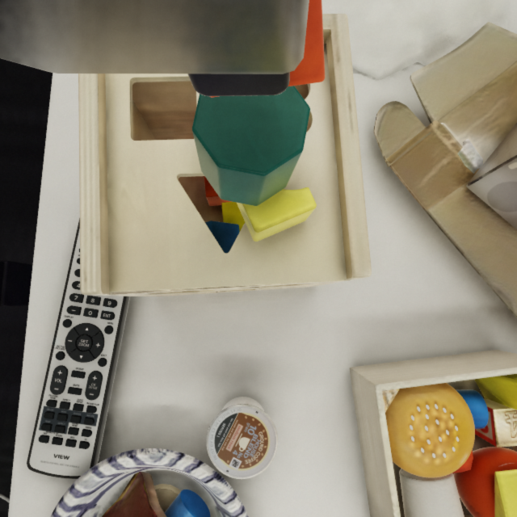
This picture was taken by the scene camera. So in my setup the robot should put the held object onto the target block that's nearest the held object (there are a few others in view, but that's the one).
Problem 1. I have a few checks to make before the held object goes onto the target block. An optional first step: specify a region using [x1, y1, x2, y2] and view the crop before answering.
[150, 0, 410, 260]
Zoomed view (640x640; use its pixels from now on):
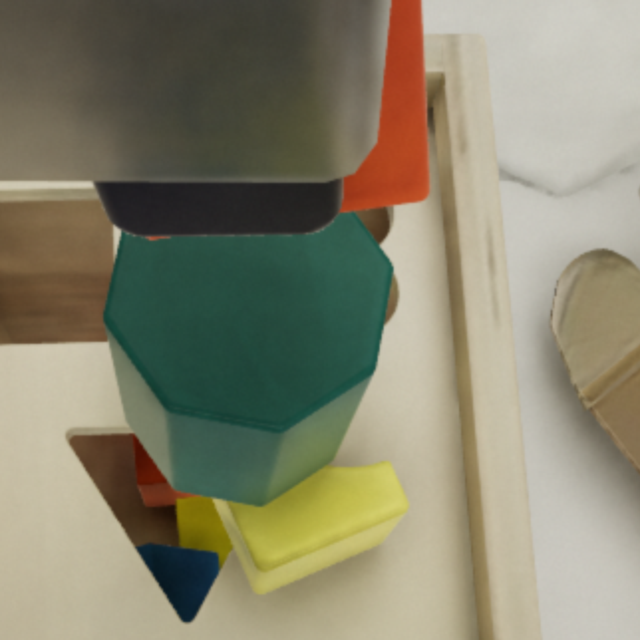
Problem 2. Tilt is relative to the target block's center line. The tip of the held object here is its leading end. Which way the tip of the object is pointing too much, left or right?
It points too much to the right.
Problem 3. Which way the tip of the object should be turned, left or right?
It should be turned to the left.
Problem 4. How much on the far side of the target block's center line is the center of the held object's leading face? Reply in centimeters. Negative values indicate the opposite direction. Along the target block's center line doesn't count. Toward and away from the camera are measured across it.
0.6
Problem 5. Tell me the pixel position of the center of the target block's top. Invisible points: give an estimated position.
[249, 288]
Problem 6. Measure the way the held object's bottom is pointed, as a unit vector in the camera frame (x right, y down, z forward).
[0.20, 0.14, 0.97]
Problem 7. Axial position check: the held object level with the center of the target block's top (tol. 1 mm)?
No
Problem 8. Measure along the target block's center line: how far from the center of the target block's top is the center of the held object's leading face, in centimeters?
2.9 cm
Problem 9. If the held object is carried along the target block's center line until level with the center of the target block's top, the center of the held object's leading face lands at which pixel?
[269, 249]
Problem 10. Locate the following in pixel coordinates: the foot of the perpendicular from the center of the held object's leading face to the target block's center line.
[254, 151]
